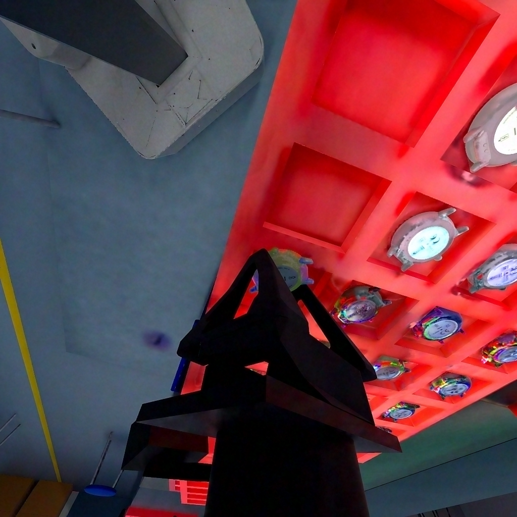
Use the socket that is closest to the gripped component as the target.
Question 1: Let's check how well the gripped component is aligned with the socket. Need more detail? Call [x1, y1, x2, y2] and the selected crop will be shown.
[190, 100, 420, 330]
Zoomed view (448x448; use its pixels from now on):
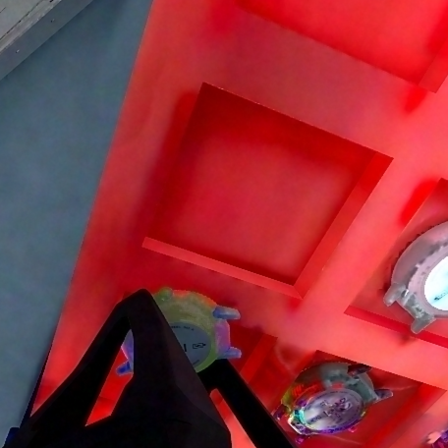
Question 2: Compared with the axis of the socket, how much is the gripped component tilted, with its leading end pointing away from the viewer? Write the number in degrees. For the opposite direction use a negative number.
-8
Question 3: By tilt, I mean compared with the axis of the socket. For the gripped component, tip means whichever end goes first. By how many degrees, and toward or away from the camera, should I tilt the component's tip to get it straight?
8 degrees, away from the camera.
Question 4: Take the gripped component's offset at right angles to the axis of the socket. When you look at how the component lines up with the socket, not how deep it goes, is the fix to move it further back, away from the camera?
Yes
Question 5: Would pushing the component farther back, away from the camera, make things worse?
No
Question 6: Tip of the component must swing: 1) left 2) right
2
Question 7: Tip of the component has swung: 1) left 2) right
1
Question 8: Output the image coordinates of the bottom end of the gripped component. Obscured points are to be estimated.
(172, 329)
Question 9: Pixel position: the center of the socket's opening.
(177, 367)
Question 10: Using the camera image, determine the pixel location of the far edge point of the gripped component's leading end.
(175, 365)
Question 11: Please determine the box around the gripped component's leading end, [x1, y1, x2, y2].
[119, 286, 225, 365]
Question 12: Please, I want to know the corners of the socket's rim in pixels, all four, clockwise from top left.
(124, 289), (278, 337), (218, 428), (85, 393)
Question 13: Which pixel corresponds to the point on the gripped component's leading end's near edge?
(168, 287)
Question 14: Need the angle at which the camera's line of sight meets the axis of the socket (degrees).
40
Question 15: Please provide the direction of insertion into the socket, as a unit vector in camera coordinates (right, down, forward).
[0.03, -0.52, 0.85]
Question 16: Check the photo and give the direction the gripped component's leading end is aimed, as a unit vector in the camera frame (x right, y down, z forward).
[-0.03, -0.64, 0.77]
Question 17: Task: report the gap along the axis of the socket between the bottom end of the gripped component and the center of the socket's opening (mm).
4.8
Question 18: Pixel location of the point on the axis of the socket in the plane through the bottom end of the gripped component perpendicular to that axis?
(177, 374)
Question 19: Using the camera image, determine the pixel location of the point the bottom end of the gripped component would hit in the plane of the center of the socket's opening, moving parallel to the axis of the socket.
(171, 323)
